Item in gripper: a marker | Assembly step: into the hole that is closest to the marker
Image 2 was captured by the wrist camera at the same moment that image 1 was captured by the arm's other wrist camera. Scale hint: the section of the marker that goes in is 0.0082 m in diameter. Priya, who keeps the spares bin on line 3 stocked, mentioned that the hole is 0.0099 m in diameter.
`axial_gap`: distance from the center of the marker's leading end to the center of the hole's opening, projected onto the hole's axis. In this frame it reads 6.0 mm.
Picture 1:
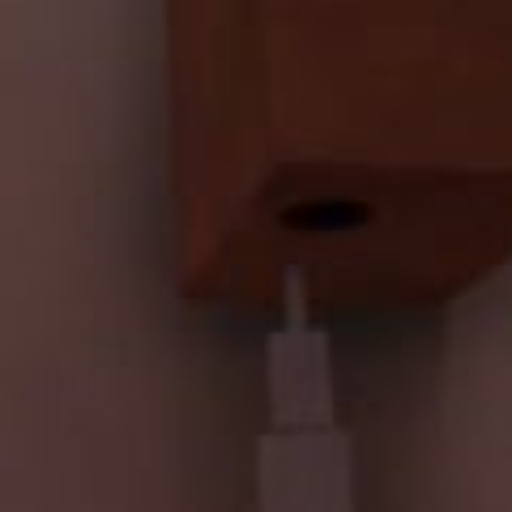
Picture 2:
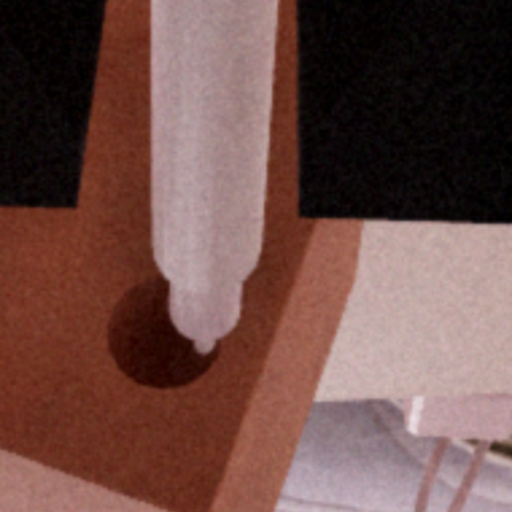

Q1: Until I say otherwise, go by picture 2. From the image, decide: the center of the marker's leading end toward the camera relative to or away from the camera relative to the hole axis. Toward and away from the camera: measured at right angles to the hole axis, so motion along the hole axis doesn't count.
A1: Toward
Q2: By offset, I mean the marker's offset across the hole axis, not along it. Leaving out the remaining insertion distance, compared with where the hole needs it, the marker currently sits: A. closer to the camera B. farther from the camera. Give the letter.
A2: A
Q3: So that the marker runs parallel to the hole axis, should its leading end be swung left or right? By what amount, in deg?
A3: 1° right
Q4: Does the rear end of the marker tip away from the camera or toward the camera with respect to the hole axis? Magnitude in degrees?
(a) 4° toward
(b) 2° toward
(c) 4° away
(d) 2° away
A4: c
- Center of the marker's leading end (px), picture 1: (294, 267)
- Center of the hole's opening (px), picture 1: (327, 216)
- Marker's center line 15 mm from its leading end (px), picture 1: (302, 426)
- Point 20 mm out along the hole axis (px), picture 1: (340, 417)
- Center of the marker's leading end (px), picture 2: (203, 348)
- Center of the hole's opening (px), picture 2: (165, 331)
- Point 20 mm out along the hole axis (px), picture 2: (163, 220)
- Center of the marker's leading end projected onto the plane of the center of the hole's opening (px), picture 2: (203, 378)
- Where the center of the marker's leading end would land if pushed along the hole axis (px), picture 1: (290, 206)
